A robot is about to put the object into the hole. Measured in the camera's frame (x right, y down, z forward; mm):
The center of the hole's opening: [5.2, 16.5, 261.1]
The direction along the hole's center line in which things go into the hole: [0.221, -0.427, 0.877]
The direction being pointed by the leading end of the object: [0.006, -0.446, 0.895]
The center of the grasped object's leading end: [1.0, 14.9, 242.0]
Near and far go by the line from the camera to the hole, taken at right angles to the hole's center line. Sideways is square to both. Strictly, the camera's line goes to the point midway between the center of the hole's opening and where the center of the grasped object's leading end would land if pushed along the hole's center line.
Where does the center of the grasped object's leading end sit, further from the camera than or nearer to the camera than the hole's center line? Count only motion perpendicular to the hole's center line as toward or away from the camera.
Nearer

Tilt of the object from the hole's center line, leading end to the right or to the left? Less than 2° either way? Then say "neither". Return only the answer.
Left

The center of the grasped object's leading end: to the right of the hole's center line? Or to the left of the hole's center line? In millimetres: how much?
3.8 mm left
